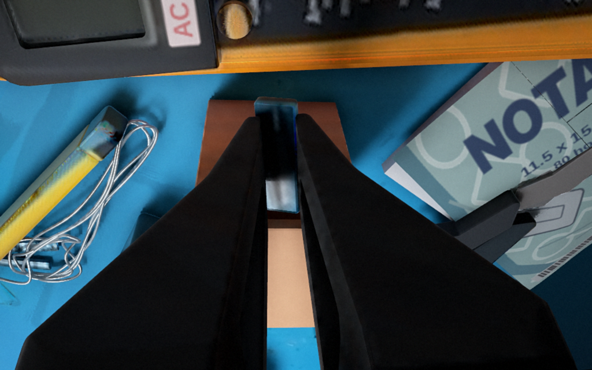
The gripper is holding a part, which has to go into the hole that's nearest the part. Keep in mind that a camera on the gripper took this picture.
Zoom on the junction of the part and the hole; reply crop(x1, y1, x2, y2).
crop(180, 80, 400, 300)
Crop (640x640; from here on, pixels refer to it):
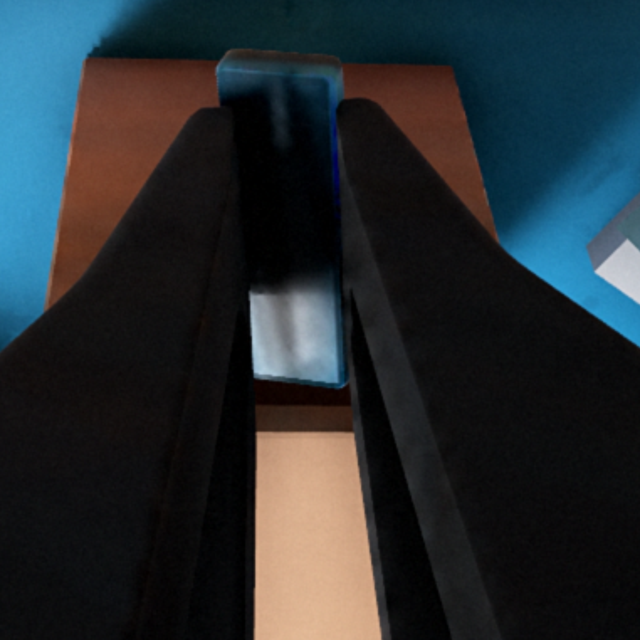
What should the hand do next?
Tilt the part's back end 5° right, pivoting on its leading end. Twist it 18° counterclockwise, as seen from its back end. Move the part 3.0 mm to the far side. Then push it straight in.
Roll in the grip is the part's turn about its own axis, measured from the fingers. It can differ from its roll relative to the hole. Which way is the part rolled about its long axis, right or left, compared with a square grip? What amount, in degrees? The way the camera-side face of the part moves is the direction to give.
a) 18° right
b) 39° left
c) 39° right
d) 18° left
d
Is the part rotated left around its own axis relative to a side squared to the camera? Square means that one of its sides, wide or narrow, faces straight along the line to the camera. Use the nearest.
Yes
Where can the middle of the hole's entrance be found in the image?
(303, 378)
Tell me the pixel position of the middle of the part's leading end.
(299, 373)
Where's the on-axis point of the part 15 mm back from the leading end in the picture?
(289, 221)
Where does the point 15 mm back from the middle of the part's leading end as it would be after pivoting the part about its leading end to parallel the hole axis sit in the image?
(307, 223)
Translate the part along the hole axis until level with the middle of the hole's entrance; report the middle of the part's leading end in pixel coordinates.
(298, 400)
